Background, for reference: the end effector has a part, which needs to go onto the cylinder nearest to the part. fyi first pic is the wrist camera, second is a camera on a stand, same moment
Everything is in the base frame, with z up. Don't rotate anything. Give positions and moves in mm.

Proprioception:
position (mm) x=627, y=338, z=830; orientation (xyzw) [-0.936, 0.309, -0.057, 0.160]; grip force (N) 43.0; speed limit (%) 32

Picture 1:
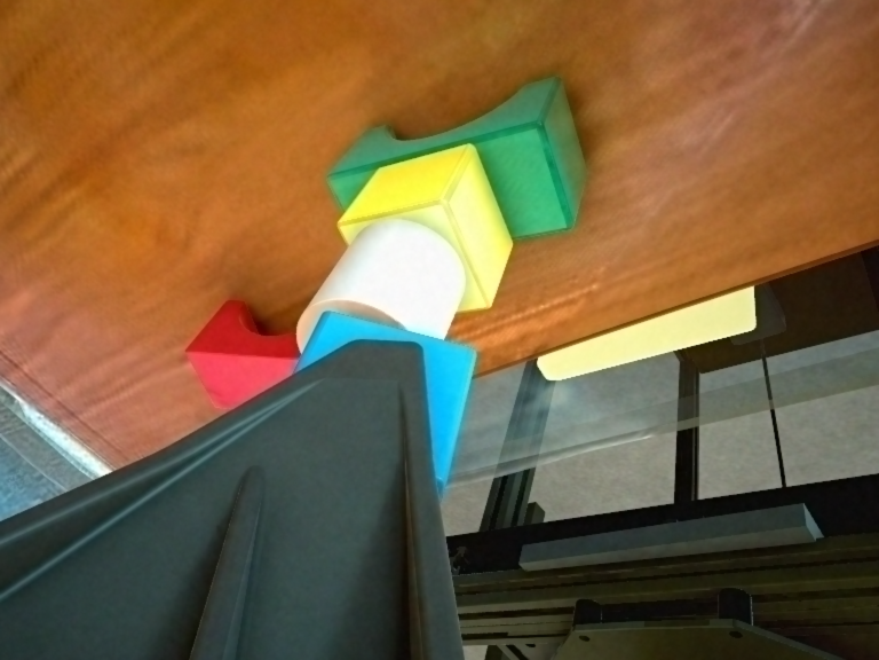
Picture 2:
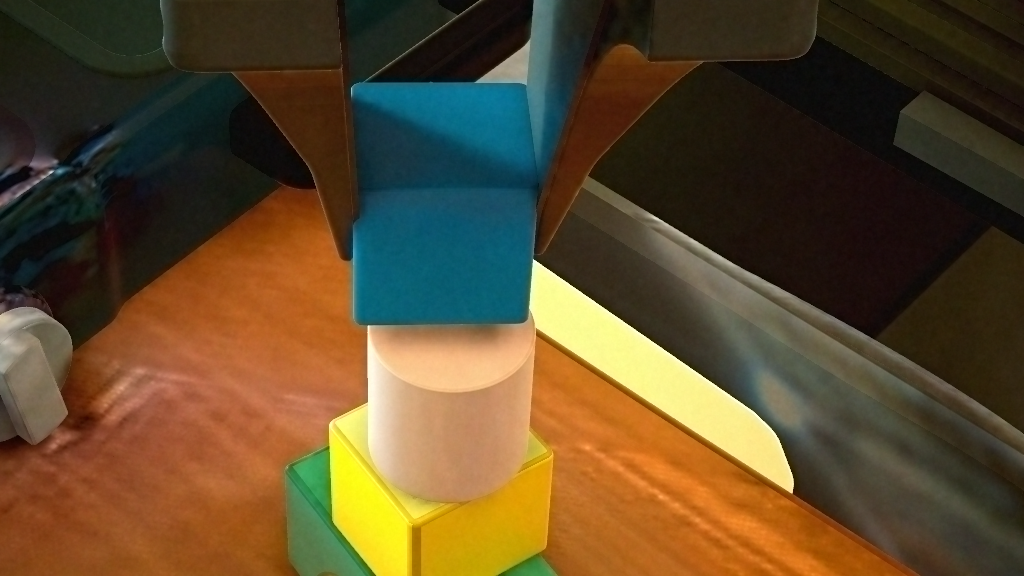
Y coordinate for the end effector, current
338 mm
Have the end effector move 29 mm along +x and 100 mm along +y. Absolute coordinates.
x=656, y=438, z=830
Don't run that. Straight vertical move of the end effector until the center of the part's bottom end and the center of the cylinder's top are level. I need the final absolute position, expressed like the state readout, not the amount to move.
x=627, y=338, z=825
